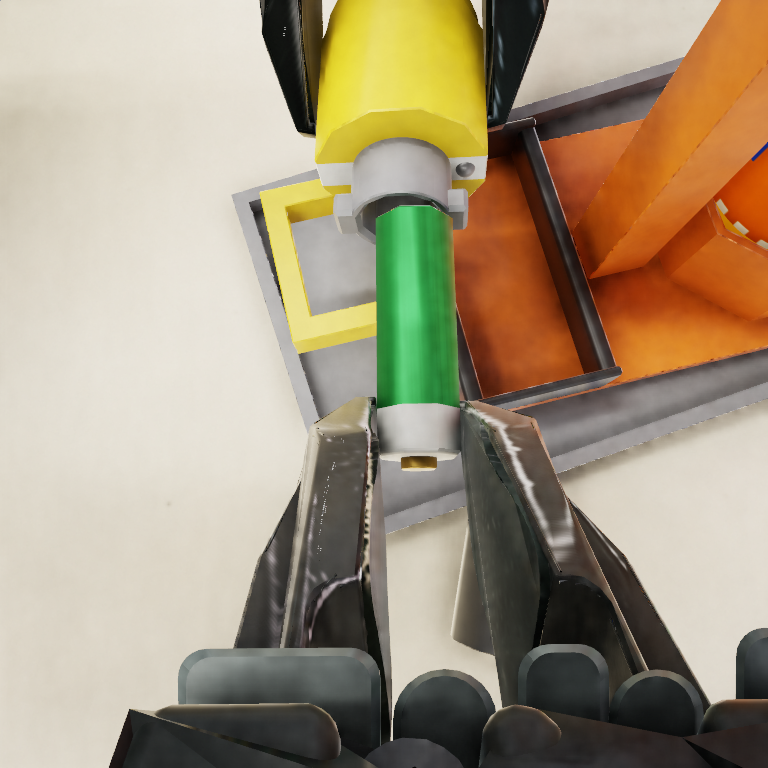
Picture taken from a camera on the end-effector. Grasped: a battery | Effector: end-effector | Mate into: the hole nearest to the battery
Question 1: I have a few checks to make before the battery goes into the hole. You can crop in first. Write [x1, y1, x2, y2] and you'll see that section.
[200, 100, 620, 520]
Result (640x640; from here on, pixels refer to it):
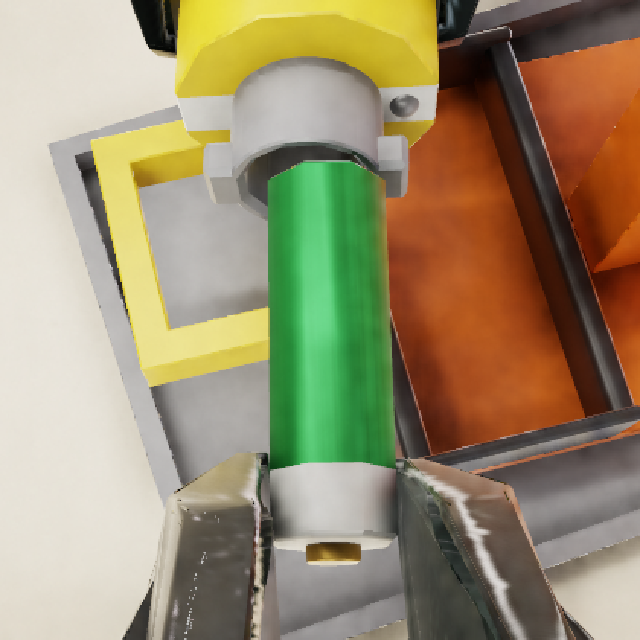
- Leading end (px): (324,186)
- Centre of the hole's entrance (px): (306,187)
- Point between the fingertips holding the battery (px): (329,479)
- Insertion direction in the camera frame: [0.02, -0.95, 0.31]
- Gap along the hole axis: 3.0 mm
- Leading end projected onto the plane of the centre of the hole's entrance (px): (325,165)
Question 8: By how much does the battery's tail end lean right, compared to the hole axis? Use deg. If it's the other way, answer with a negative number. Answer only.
1.4
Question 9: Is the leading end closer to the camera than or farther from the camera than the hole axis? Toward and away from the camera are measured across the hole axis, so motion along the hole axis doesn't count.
Closer
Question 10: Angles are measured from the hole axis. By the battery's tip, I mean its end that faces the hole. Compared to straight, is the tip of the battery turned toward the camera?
Yes
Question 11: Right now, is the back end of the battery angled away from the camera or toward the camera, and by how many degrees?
Away from the camera, 4.9 degrees
